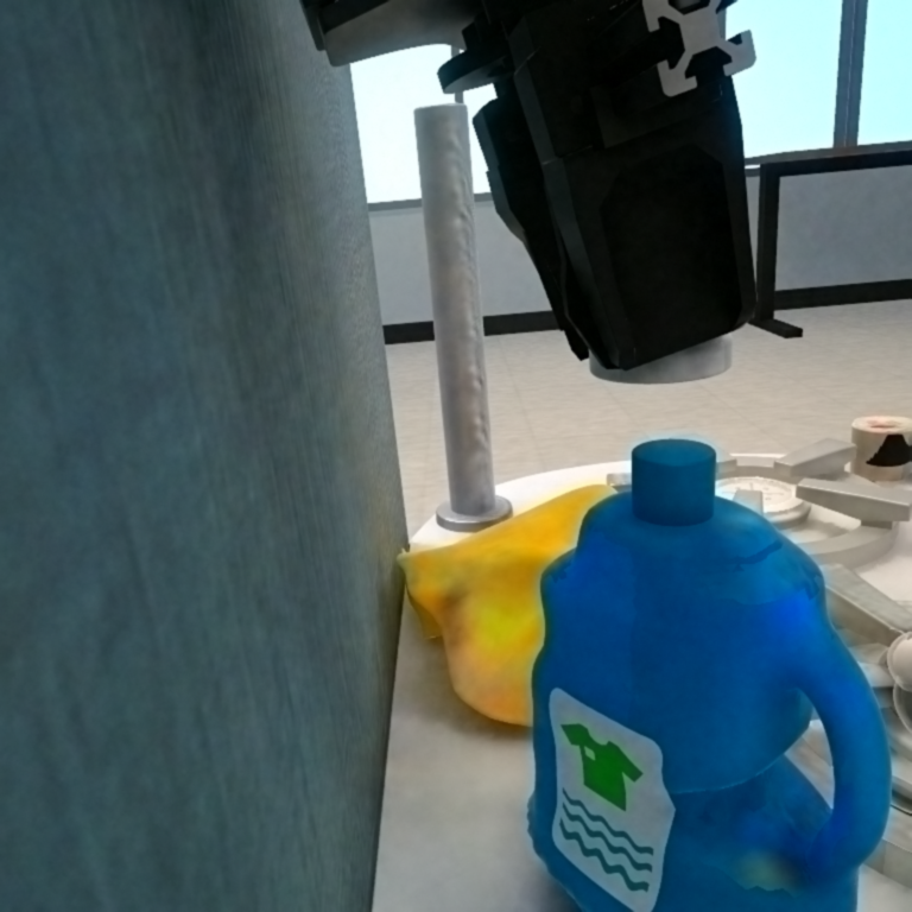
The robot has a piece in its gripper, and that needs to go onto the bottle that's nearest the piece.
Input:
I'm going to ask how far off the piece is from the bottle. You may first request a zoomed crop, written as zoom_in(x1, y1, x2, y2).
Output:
zoom_in(500, 280, 740, 520)
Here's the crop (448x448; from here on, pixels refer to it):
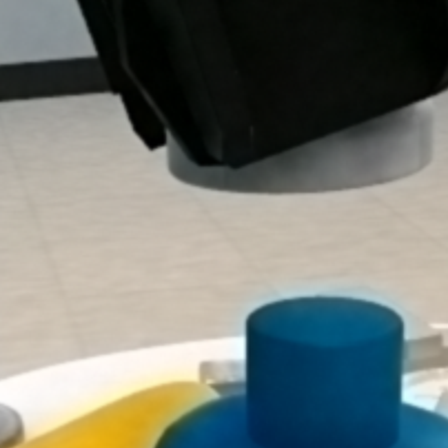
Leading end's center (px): (297, 165)
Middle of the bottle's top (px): (323, 317)
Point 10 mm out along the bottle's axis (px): (323, 221)
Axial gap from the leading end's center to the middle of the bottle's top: 16.0 mm
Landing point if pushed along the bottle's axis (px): (298, 321)
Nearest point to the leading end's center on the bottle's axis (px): (324, 161)

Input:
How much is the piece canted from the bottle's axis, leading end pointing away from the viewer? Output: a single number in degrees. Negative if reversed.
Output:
0

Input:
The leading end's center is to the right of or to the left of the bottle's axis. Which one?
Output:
Left

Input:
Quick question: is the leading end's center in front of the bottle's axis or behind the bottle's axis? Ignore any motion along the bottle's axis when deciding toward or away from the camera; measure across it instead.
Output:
In front

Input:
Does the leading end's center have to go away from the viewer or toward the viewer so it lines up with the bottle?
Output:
Away
